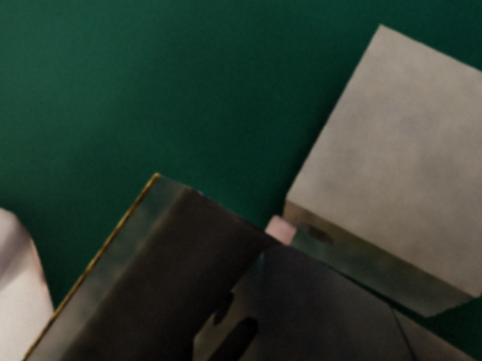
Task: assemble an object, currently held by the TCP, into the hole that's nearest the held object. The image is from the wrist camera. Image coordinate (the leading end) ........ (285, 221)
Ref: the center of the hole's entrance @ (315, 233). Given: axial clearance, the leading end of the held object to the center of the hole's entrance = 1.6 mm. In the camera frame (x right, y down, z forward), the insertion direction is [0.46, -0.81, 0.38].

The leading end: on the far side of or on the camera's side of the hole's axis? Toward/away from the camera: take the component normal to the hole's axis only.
Camera's side

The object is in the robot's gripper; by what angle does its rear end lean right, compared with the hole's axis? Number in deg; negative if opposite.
-1
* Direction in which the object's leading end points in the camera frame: [0.48, -0.82, 0.31]
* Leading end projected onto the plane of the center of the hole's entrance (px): (289, 214)
